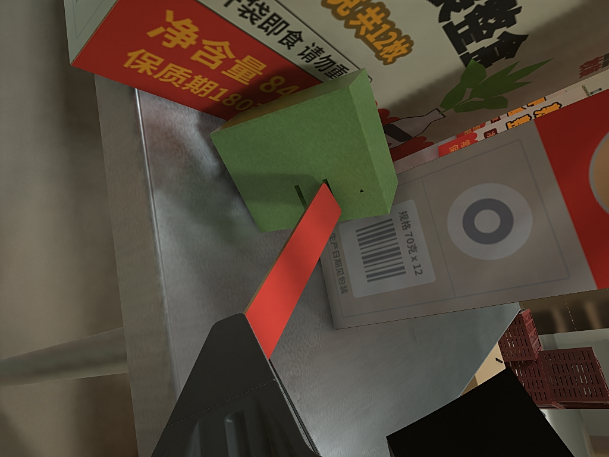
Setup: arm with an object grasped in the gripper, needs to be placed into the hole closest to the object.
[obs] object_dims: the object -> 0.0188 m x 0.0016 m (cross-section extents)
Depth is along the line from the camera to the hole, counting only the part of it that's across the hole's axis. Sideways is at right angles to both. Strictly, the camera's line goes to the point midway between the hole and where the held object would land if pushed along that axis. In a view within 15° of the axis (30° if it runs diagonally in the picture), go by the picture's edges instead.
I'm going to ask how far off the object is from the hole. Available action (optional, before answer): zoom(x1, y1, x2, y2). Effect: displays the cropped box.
zoom(220, 120, 410, 310)
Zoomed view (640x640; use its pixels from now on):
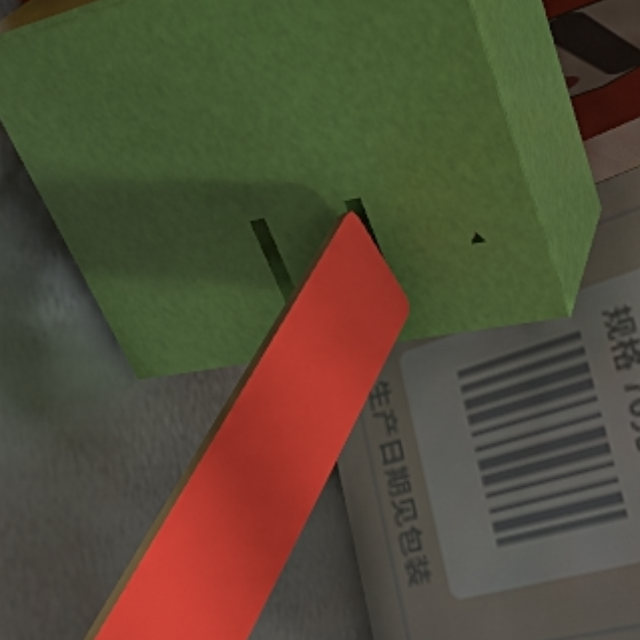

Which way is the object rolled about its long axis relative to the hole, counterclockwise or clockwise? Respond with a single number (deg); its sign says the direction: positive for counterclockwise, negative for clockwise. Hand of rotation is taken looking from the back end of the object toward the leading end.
6

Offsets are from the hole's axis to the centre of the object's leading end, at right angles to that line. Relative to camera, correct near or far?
Far

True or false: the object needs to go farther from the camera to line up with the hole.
True

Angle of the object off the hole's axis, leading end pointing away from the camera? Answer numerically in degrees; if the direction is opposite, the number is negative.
-10

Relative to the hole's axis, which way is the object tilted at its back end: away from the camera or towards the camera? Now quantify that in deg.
Away, 10 degrees

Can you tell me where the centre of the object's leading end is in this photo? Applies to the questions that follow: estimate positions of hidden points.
(378, 258)

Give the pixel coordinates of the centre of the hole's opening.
(375, 257)

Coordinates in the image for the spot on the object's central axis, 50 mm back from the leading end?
(234, 522)

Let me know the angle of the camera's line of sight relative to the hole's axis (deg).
35 degrees

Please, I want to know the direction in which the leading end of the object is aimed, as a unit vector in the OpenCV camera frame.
[0.39, -0.68, 0.63]

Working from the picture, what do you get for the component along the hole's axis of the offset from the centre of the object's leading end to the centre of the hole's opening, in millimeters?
4.1 mm

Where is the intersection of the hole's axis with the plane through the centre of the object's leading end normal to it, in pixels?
(367, 272)

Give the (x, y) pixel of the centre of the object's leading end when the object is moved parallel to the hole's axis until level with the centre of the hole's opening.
(385, 244)

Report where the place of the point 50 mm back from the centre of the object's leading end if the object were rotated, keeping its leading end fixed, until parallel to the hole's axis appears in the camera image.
(255, 484)
